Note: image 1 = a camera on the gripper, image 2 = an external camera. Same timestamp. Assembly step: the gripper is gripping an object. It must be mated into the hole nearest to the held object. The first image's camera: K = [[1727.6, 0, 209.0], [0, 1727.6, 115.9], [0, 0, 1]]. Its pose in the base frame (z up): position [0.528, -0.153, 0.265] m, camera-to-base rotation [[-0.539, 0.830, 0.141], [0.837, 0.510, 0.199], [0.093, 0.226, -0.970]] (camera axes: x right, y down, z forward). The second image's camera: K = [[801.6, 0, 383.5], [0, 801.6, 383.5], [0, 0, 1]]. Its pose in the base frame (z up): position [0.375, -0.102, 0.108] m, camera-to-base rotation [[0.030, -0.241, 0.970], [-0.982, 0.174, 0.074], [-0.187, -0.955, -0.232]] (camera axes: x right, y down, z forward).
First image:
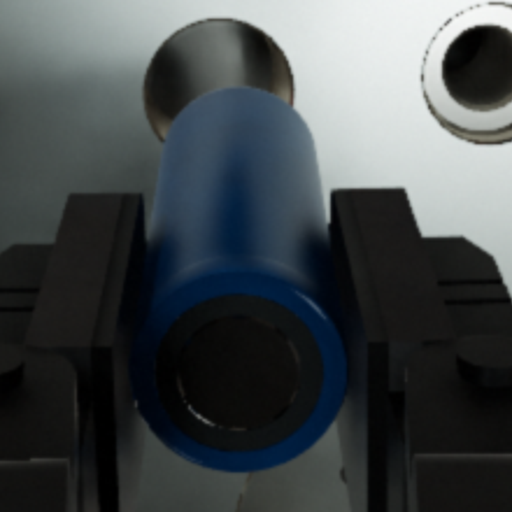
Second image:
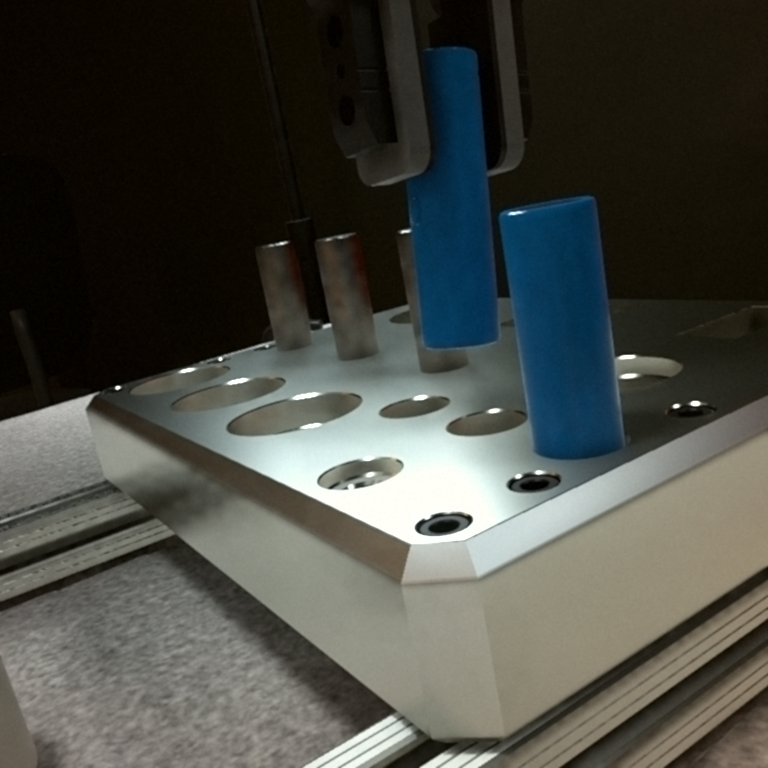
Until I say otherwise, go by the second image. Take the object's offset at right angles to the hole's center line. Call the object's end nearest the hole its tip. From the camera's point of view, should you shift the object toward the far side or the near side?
The near side

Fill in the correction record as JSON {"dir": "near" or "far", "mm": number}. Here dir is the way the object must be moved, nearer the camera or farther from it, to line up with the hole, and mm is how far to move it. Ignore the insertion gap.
{"dir": "near", "mm": 2.9}

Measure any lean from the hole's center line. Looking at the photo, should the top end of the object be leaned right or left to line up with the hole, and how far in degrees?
Left, 4°

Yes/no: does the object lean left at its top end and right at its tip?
no

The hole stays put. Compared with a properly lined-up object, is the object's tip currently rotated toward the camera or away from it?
The tip is rotated 5° toward the camera.

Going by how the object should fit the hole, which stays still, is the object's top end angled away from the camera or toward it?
The top end is angled 5 degrees away from the camera.
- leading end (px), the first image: x=239, y=159
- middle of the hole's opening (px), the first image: x=219, y=92
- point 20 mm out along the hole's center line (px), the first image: x=235, y=129
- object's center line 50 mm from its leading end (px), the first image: x=238, y=313
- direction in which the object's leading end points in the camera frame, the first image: [0.02, -0.25, 0.97]
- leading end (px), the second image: x=461, y=344
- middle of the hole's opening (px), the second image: x=486, y=422
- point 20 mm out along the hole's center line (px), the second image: x=472, y=339
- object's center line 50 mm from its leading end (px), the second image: x=441, y=121
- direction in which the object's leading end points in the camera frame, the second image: [0.11, 0.98, 0.16]
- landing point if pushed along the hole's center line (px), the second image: x=474, y=420
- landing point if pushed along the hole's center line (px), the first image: x=222, y=122

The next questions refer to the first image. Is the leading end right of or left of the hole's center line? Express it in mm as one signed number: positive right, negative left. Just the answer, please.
0.5
